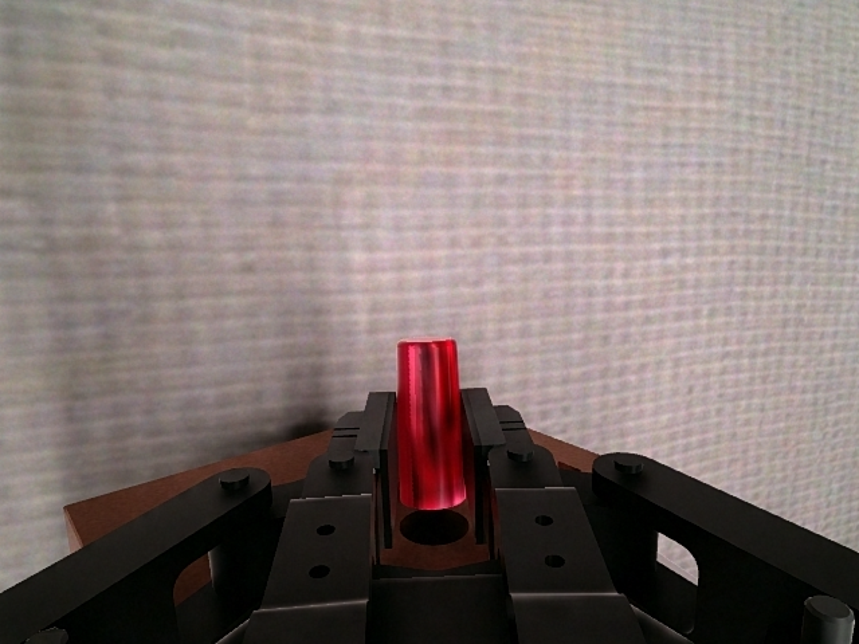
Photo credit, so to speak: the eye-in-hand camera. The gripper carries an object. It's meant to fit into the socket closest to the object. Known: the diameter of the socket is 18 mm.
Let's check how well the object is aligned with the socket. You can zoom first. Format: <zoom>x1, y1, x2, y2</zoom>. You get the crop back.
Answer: <zoom>280, 310, 570, 600</zoom>
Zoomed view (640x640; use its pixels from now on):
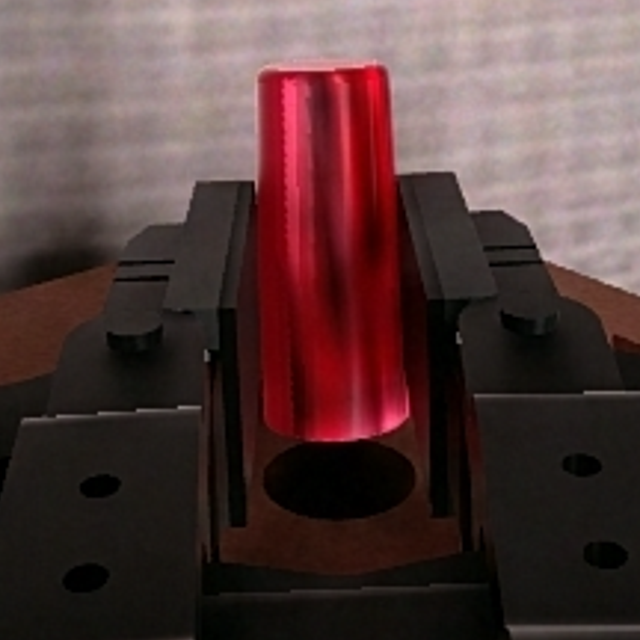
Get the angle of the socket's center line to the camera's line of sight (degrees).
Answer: 59.7
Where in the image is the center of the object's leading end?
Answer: (336, 414)
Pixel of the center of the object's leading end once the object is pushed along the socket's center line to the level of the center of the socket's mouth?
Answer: (337, 466)
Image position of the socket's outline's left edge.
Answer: (261, 478)
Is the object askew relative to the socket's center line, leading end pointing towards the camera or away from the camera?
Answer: towards
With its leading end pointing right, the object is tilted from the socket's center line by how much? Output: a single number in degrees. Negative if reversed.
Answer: 1.1
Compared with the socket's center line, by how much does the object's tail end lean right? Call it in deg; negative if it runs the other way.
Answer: -1.1
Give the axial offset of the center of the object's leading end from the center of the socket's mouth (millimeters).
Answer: 6.8
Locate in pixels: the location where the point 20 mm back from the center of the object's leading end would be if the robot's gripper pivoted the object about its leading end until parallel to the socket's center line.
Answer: (333, 252)
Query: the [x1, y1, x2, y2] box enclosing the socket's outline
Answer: [261, 437, 416, 520]
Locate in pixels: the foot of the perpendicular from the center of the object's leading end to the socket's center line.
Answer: (338, 423)
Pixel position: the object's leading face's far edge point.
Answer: (336, 388)
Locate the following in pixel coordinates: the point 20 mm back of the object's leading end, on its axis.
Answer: (329, 246)
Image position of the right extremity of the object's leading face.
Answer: (409, 411)
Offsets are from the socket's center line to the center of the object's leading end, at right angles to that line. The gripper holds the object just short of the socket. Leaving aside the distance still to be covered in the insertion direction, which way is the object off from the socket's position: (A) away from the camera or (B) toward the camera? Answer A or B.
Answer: A
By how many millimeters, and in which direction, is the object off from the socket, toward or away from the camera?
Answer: 2.2 mm away from the camera
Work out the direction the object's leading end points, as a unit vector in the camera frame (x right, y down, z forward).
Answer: [0.04, 1.00, 0.08]
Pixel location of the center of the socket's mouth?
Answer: (339, 476)
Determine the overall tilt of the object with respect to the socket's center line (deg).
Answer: 7.4
